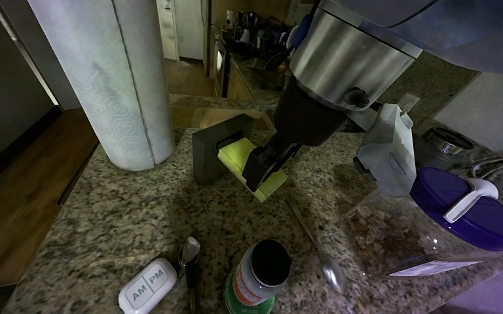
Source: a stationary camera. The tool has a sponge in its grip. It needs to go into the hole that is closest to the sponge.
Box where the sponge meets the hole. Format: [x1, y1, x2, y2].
[190, 90, 330, 230]
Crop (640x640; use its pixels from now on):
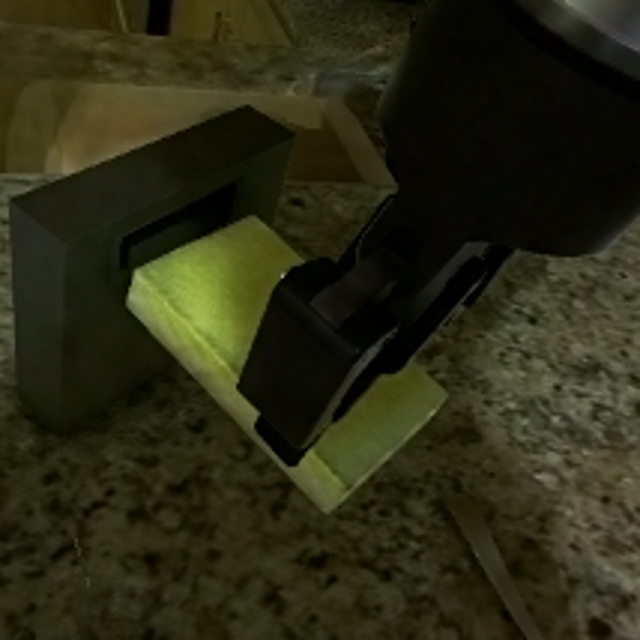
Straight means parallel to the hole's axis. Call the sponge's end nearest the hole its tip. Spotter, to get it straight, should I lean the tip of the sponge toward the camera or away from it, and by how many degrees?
Away from the camera, 4°
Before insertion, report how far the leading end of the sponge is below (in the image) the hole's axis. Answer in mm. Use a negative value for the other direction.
+6.9
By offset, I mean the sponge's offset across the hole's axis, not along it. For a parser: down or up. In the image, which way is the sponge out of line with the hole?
down
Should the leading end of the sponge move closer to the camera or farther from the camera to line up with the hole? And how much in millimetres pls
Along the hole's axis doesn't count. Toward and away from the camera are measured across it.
Can't tell exactly from this view: probably between 4.0 mm farther and 15.0 mm farther. I'd look again from closer, or from another side.
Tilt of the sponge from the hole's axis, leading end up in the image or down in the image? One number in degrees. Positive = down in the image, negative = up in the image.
-8
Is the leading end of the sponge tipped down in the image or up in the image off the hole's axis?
up
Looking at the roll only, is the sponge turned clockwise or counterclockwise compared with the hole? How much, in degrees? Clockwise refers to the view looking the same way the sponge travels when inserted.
0°
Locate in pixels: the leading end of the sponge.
(190, 255)
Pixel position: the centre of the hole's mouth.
(181, 228)
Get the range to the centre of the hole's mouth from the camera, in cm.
33.0 cm
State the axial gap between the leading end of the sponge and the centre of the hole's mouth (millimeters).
14.9
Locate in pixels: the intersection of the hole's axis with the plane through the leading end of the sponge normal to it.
(205, 246)
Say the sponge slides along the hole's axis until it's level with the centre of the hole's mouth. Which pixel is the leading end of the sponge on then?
(165, 237)
